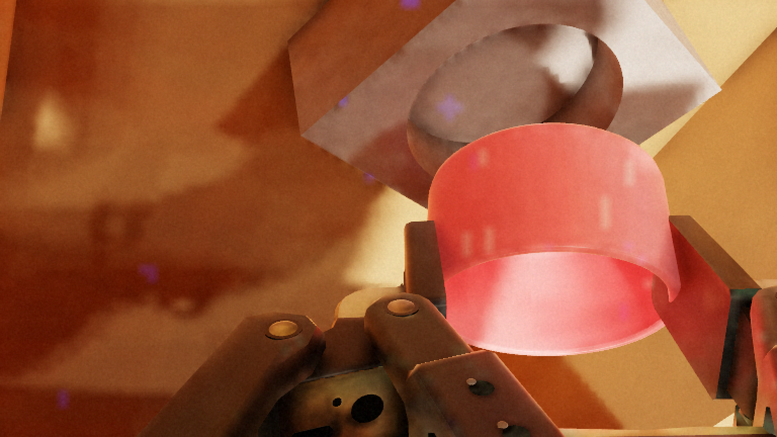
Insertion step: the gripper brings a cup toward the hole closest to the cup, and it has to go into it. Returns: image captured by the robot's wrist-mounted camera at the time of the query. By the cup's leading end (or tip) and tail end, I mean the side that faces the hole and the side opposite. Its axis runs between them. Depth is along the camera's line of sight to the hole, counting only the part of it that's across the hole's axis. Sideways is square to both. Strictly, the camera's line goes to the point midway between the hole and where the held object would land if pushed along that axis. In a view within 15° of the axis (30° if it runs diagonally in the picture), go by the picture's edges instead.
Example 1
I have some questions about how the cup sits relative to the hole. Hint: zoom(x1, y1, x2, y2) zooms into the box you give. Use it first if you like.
zoom(320, 27, 730, 437)
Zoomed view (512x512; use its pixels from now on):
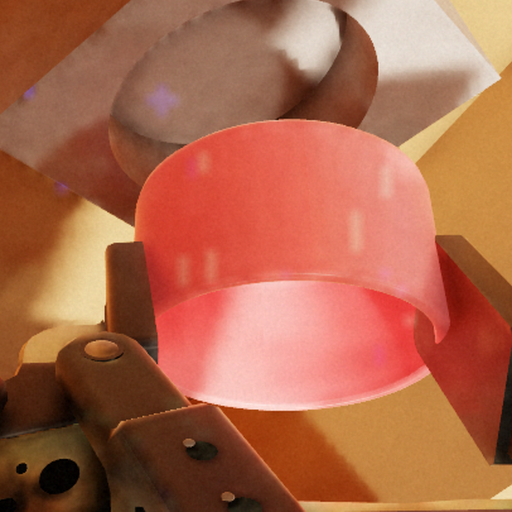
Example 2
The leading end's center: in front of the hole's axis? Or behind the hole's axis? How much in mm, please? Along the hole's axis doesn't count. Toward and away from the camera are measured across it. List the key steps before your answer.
Leading end at (278, 199), hole at (243, 110)
Gap along the axis ≈ 24.1 mm
Pushed straight in, it lands at (243, 110)
Its miss has a component of 0.4 px away from the viewer
Scale that way ≈ 3.4 px/mm
Offset = 0.4 / 3.4 = 0.1 mm
=> Behind, 0.1 mm
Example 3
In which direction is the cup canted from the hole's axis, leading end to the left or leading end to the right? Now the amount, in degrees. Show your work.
Leading end at (278, 199)
30 mm back along its center line: (285, 346)
If it were straight, that would be at (330, 332)
The difference has a component of 46.8 px to the left
At about 6.04 px/mm, that's 46.8 / 6.04 = 7.7 mm
Its tail end leans asin(7.7 / 30) = 15° that way, so its leading end points to the right
=> Right, 15 deg
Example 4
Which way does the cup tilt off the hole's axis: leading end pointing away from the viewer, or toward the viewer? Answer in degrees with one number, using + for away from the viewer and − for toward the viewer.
-2
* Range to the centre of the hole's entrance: 20.0 cm
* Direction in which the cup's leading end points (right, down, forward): [0.06, -0.85, 0.52]
